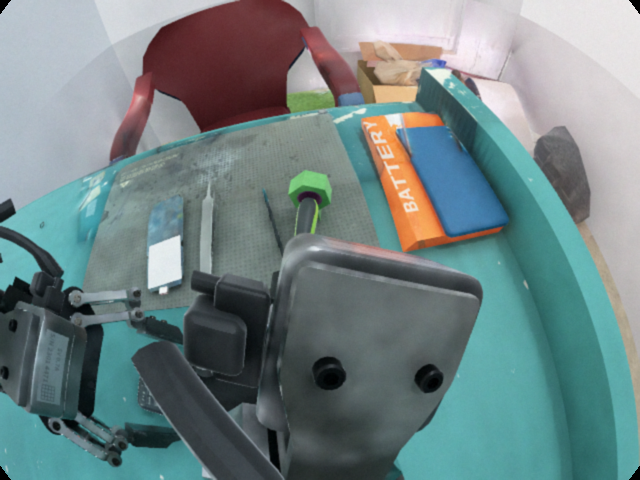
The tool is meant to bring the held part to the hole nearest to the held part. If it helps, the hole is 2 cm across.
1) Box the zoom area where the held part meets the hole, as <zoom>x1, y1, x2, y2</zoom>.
<zoom>270, 170, 370, 270</zoom>
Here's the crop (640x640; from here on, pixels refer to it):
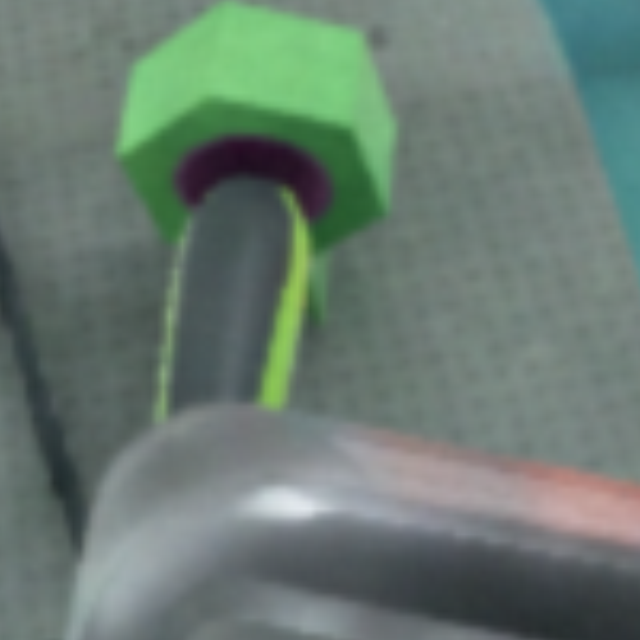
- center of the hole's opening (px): [253, 187]
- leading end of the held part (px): [253, 198]
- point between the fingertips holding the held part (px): [201, 573]
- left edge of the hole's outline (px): [181, 178]
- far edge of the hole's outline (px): [247, 231]
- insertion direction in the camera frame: [0.08, -0.86, 0.51]
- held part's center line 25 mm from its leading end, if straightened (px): [234, 348]
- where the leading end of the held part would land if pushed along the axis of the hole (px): [254, 186]
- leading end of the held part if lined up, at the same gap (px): [251, 198]
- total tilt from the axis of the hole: 1.3 deg
